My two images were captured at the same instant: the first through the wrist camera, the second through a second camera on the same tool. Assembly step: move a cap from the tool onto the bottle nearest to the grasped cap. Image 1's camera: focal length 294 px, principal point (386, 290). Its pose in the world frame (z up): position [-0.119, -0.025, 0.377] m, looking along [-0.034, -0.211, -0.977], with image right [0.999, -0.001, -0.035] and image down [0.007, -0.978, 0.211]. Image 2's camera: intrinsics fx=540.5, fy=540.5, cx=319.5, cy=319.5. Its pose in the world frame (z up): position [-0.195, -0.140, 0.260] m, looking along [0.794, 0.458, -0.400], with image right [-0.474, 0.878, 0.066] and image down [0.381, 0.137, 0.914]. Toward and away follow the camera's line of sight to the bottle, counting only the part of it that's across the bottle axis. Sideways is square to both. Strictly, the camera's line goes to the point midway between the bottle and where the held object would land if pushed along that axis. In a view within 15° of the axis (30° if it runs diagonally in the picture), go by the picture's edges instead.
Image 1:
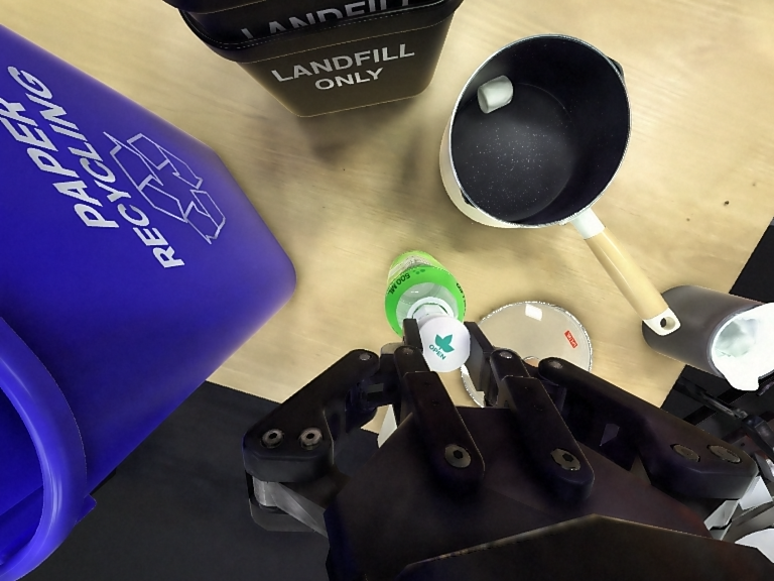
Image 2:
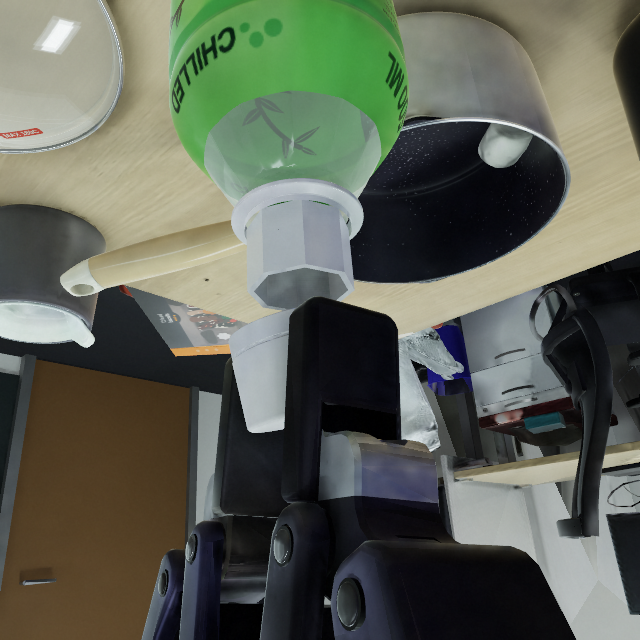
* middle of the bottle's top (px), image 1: (433, 329)
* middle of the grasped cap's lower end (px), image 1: (436, 338)
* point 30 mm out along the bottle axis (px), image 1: (440, 349)
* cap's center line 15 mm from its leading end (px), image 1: (441, 342)
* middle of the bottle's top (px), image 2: (301, 290)
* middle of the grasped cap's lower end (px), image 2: (293, 326)
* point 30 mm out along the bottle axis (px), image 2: (308, 418)
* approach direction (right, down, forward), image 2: [-0.07, -0.91, 0.40]
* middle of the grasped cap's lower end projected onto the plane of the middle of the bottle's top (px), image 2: (292, 291)
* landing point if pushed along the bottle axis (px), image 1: (434, 332)
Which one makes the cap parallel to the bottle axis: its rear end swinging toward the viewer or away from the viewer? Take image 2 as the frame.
toward
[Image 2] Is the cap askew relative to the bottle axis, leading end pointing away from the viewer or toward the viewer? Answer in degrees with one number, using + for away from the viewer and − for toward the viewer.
-8
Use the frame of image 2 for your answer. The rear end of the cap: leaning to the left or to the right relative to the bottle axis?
right
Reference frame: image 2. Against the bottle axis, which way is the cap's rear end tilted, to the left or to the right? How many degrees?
11 degrees right
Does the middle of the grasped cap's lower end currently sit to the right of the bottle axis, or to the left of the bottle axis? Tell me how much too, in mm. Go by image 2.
2.2 mm left
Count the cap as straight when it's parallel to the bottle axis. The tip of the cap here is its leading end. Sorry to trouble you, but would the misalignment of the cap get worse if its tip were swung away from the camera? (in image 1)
Yes
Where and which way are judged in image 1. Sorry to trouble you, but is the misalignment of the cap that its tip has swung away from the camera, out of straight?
Yes
